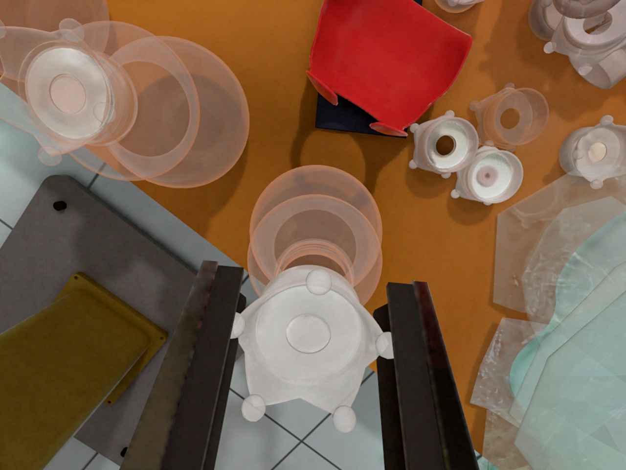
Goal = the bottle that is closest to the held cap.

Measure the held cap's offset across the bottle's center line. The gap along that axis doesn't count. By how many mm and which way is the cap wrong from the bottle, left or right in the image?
1.0 mm left
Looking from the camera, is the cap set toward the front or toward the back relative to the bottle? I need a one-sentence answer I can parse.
It is set toward the front.
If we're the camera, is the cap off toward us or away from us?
toward us
